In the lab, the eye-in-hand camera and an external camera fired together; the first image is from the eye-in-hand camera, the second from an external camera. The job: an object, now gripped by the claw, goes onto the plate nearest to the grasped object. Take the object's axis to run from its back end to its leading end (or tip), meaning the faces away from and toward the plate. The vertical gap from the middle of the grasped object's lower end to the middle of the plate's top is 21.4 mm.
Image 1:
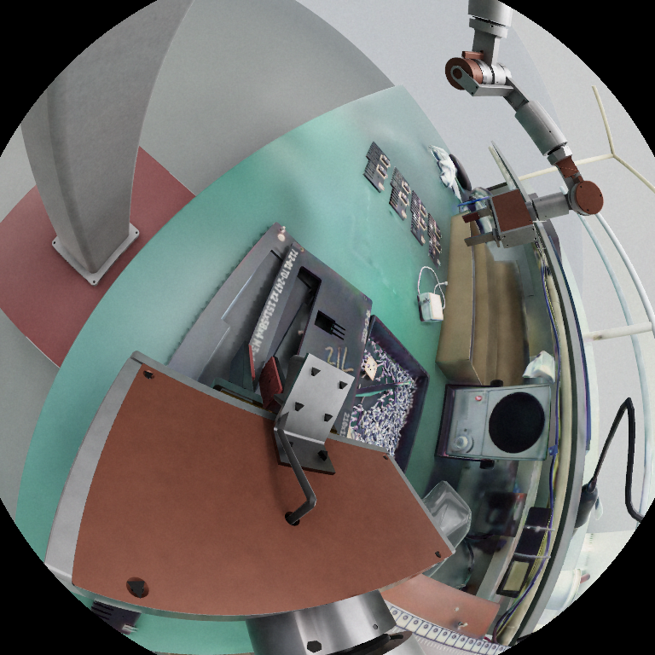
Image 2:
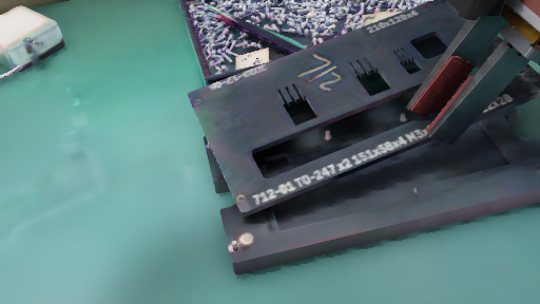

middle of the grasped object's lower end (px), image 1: (310, 361)
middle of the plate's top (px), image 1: (267, 335)
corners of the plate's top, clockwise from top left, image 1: (276, 220), (347, 293), (267, 465), (146, 403)
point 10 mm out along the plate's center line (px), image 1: (273, 334)
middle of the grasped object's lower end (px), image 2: (359, 94)
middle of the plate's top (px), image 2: (374, 156)
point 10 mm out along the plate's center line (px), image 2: (374, 145)
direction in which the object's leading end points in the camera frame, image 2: [0.16, 0.67, 0.73]
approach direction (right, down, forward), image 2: [0.11, 0.75, 0.65]
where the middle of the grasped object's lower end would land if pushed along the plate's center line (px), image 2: (360, 119)
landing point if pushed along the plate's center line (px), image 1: (296, 361)

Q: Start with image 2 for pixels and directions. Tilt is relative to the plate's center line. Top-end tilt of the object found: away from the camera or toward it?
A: The top end is tilted 6° toward the camera.

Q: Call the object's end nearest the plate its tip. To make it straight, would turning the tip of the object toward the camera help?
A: Yes

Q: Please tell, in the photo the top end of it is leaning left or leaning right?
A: left

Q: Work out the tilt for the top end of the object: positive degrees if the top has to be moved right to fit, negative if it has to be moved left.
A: +3°

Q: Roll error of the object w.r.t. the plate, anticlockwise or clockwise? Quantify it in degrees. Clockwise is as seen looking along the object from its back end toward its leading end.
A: anticlockwise, 8°

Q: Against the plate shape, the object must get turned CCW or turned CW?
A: CW

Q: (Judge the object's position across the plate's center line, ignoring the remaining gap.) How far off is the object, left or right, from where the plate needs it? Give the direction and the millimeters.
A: 9 mm left

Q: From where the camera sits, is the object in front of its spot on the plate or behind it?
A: behind

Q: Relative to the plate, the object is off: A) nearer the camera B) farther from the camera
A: B

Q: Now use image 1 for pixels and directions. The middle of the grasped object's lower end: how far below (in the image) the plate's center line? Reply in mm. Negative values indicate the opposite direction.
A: 28
